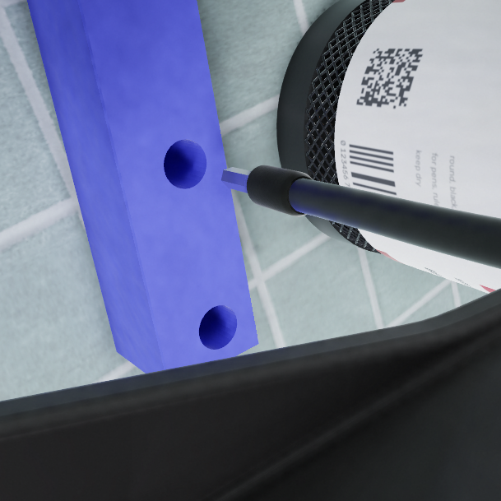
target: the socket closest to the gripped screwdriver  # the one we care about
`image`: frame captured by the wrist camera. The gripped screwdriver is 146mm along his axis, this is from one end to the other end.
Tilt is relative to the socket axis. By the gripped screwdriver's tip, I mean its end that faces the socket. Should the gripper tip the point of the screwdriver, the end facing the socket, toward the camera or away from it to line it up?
Toward the camera
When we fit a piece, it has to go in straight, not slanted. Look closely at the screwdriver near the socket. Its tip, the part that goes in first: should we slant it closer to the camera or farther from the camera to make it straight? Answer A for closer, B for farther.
A
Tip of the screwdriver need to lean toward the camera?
Yes
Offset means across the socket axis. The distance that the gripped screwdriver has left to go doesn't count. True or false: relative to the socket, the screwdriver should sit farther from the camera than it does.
False
